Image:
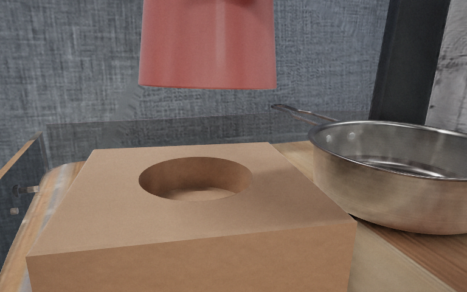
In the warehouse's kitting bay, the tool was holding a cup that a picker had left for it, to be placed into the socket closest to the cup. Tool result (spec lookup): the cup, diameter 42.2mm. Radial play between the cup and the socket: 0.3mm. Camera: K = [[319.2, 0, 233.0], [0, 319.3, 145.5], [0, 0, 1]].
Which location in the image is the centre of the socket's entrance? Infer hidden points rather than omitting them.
[196, 175]
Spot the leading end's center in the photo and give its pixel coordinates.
[208, 86]
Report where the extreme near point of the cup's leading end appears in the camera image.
[210, 89]
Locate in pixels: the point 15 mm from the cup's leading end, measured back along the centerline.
[209, 35]
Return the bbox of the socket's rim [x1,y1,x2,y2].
[138, 156, 253, 200]
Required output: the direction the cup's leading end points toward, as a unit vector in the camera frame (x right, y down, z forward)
[-0.03, 0.98, 0.21]
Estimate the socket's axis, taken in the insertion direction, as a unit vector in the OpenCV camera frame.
[-0.02, 0.96, 0.30]
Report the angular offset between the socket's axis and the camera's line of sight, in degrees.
68°
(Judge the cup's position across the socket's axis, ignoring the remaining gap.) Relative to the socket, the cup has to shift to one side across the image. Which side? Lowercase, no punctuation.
left
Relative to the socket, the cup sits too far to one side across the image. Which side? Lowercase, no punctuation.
right
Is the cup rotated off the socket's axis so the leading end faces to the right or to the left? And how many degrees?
left, 1°
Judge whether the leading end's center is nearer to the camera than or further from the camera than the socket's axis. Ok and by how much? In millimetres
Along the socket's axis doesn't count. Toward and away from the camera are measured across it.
nearer, 12.9 mm
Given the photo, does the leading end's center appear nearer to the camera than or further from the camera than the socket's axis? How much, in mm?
nearer, 12.9 mm
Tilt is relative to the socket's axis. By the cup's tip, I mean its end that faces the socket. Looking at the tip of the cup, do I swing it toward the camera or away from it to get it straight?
Away
